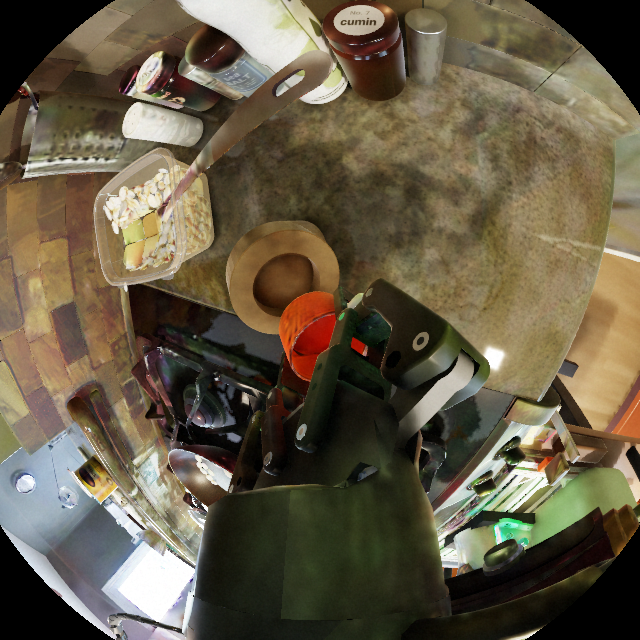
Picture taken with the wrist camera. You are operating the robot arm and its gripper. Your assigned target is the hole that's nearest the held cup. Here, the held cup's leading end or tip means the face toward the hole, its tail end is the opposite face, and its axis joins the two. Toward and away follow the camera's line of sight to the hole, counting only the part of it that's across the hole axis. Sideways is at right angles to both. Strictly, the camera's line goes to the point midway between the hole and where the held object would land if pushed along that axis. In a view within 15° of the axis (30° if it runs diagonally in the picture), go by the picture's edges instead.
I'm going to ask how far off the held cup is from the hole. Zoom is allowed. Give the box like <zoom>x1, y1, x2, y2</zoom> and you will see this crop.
<zoom>200, 200, 380, 380</zoom>
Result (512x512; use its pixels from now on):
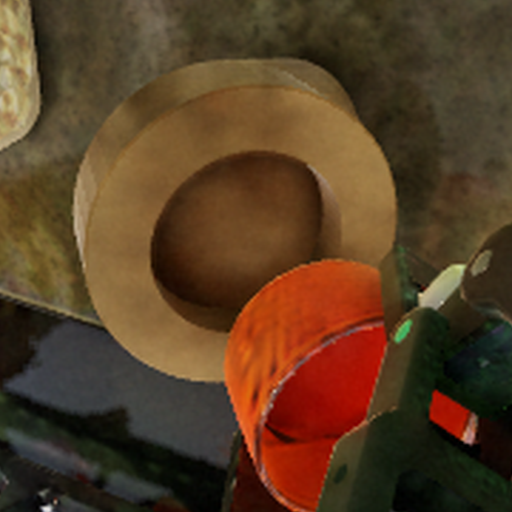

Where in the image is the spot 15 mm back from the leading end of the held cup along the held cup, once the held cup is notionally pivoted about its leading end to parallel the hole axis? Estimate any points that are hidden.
(343, 383)

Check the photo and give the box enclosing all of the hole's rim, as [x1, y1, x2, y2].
[150, 151, 342, 332]

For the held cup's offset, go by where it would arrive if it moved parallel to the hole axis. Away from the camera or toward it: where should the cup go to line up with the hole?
Toward it

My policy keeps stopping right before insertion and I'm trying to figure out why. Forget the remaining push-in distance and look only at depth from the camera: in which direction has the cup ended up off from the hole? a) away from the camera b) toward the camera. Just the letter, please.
a

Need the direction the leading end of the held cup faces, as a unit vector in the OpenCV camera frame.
[-0.36, -0.48, 0.80]

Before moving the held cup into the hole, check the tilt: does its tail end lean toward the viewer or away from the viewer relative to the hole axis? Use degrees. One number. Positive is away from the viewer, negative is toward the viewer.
-4

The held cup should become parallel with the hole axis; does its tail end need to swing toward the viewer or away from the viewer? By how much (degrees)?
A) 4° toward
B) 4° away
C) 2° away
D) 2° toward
B

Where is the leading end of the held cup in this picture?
(320, 349)

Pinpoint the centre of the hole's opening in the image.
(249, 246)

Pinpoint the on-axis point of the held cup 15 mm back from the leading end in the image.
(341, 380)

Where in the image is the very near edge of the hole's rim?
(197, 170)

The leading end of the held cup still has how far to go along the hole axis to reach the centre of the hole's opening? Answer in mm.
25 mm

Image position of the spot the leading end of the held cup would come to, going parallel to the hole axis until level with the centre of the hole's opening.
(287, 302)

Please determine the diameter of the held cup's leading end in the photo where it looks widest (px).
197

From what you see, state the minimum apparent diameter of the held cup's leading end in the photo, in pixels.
160

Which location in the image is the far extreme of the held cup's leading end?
(362, 410)

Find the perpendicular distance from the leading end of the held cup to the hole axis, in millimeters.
22
